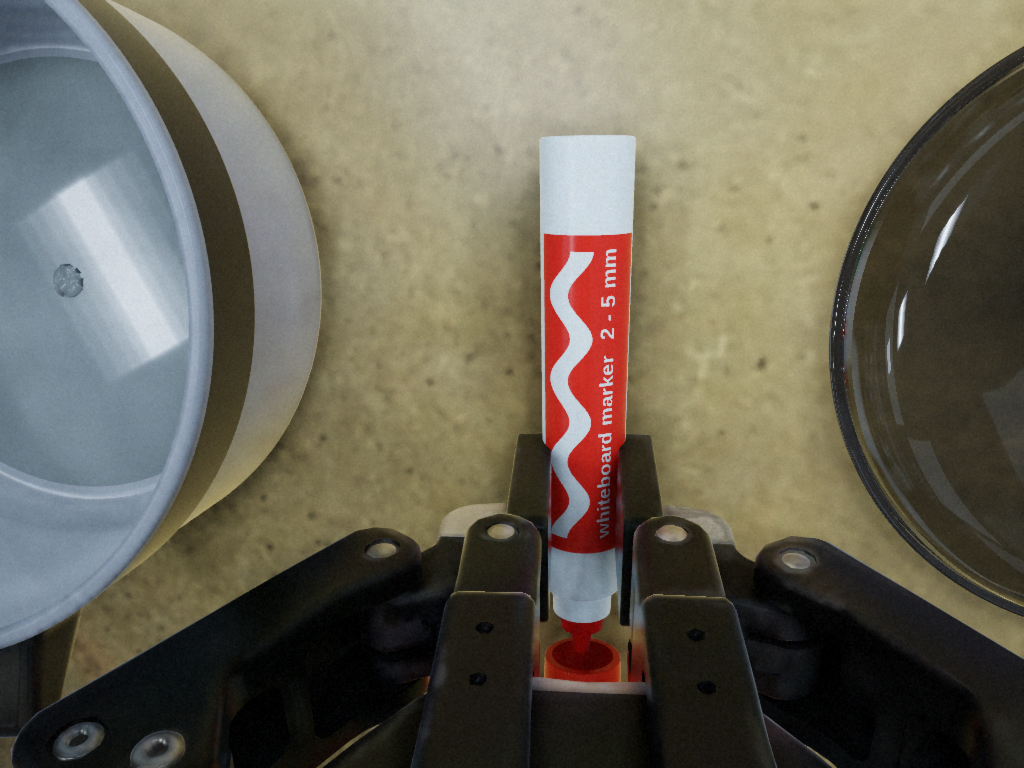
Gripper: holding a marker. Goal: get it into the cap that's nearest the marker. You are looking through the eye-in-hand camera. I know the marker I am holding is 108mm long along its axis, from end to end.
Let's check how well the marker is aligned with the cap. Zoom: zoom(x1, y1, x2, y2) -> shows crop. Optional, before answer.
zoom(490, 460, 730, 700)
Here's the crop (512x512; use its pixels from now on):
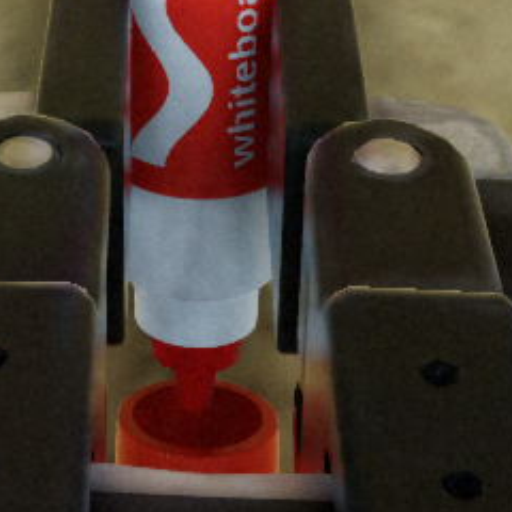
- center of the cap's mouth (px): [197, 415]
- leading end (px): [194, 402]
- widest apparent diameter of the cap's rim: 132 px
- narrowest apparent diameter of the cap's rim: 65 px
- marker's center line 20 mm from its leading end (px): [196, 225]
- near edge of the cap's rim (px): [197, 449]
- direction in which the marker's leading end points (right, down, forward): [0.01, 0.97, 0.25]
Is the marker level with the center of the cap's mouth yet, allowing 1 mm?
yes
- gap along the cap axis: 0.5 mm
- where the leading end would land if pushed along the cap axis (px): [194, 407]
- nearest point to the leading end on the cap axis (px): [197, 410]
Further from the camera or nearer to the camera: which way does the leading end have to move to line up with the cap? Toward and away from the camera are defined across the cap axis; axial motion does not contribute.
nearer
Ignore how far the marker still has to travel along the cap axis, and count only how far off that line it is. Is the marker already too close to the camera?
No
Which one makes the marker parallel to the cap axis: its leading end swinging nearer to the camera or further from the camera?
nearer
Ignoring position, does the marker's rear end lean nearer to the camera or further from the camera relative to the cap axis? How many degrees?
4° nearer
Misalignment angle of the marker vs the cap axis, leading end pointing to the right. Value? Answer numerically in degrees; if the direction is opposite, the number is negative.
0
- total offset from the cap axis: 1.7 mm
